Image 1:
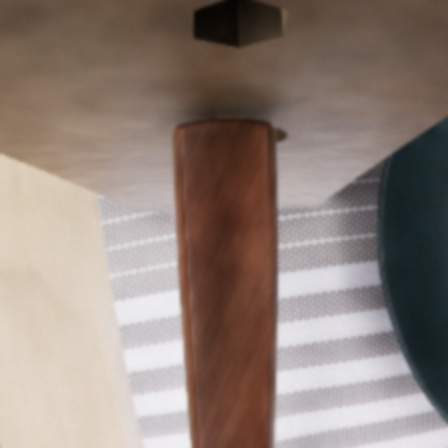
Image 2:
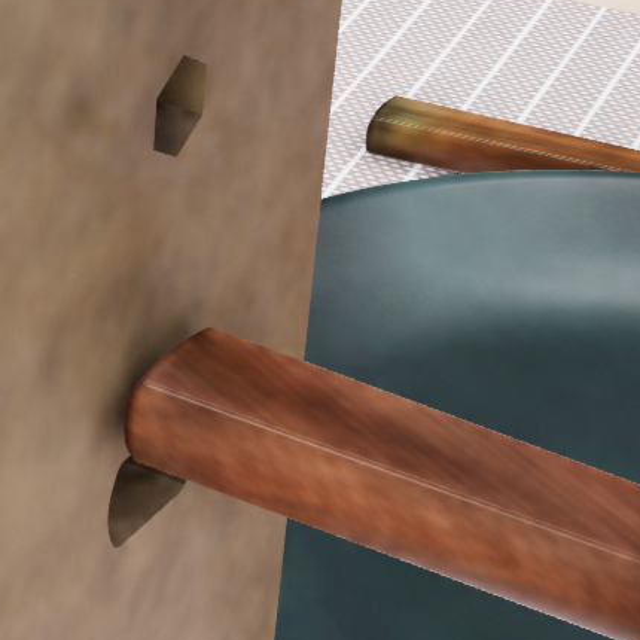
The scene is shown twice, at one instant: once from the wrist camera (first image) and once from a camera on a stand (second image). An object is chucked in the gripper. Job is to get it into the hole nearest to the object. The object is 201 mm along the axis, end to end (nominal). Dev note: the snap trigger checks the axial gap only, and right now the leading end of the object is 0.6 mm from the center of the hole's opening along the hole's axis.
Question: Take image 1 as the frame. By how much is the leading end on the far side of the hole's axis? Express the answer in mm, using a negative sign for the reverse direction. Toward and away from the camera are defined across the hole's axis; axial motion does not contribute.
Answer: -12.4
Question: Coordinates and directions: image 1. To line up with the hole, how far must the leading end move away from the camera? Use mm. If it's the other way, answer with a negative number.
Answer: 12.4
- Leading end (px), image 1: (223, 119)
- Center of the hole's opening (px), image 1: (240, 136)
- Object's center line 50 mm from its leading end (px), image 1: (232, 420)
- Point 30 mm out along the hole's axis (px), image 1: (245, 292)
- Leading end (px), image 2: (152, 385)
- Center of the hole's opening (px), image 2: (153, 476)
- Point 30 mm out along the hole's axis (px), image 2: (419, 577)
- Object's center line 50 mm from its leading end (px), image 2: (629, 559)
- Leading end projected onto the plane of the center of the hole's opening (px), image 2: (147, 384)
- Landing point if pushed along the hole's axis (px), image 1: (223, 116)
